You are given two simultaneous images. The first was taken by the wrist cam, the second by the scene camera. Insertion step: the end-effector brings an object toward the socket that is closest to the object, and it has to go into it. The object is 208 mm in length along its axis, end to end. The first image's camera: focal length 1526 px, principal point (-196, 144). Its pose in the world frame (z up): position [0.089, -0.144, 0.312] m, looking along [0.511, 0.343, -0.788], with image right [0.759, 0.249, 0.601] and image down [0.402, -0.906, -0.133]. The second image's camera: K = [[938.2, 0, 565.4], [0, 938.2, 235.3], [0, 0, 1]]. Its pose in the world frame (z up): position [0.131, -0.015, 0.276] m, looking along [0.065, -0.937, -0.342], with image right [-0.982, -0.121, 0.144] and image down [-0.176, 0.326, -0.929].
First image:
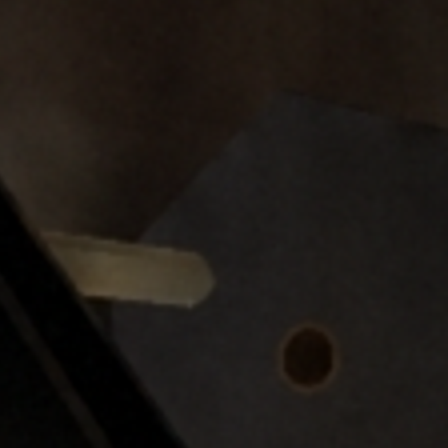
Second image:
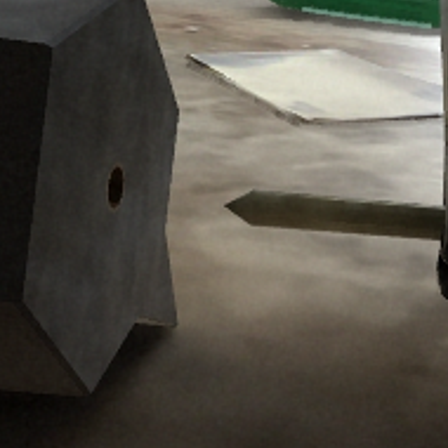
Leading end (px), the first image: (215, 282)
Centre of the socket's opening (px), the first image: (307, 357)
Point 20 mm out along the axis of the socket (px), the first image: (139, 319)
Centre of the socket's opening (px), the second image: (116, 187)
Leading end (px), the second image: (223, 205)
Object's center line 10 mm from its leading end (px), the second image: (318, 213)
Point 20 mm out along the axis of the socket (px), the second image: (299, 207)
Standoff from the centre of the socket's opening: 12.6 mm
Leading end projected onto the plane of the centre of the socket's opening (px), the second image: (102, 192)
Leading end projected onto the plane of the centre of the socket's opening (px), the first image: (316, 308)

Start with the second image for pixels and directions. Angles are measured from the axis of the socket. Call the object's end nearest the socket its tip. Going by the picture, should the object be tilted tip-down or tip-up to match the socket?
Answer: tip-up

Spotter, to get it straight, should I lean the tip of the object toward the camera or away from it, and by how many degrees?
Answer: Away from the camera, 4.5°

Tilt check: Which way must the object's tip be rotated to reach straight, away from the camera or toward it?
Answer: The tip must be rotated 4.5° away from the camera.

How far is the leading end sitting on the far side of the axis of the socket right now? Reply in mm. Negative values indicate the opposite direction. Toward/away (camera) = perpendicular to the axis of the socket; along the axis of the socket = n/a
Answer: -3.9

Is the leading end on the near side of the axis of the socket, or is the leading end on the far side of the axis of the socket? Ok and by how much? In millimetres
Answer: 3.9 mm to the near side
